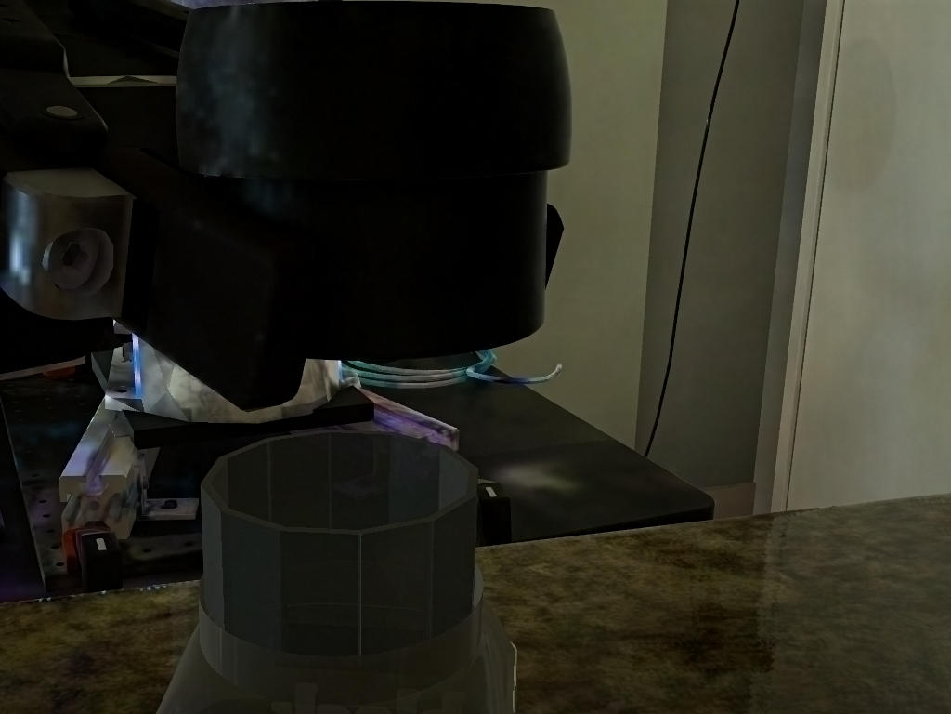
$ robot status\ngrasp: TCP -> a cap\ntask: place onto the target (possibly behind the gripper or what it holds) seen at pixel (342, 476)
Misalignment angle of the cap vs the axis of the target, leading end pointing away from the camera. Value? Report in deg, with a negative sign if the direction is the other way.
-3
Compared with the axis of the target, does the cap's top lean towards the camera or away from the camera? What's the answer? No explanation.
Away
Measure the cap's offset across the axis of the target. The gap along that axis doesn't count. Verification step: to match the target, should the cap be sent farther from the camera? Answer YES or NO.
YES
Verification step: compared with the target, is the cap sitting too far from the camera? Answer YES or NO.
NO
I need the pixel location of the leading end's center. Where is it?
(380, 323)
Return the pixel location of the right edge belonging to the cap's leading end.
(543, 319)
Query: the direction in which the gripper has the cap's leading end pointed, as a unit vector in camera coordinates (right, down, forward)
[0.00, 0.97, 0.23]
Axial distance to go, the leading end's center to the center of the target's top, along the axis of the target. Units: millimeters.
23.7 mm
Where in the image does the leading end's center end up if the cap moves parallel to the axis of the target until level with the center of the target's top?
(379, 478)
